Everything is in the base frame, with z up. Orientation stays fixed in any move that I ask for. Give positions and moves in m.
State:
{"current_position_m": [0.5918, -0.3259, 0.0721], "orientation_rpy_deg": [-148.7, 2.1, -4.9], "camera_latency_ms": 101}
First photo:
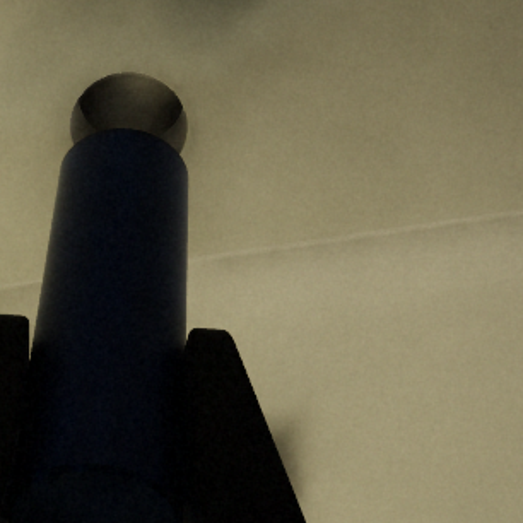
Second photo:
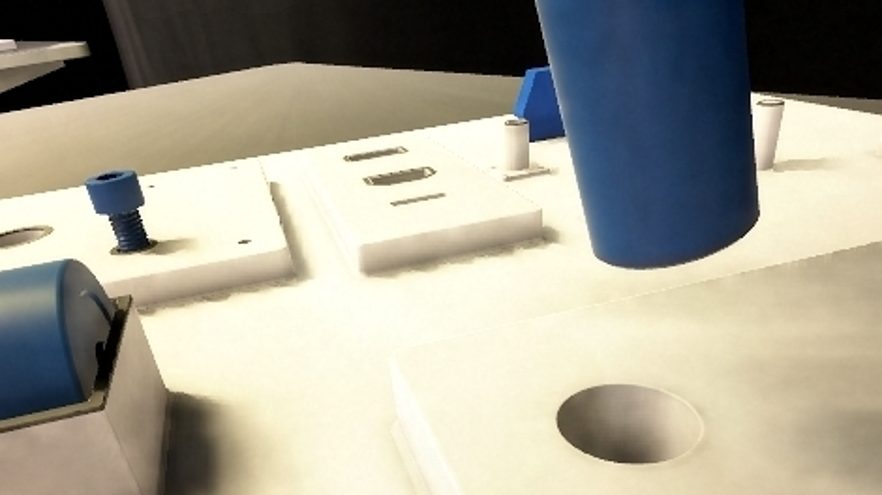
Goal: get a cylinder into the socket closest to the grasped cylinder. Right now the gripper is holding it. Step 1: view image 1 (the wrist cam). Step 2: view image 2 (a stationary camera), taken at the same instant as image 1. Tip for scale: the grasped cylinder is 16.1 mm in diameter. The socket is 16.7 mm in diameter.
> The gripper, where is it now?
[0.5918, -0.3259, 0.0721]

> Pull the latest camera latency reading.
101 ms
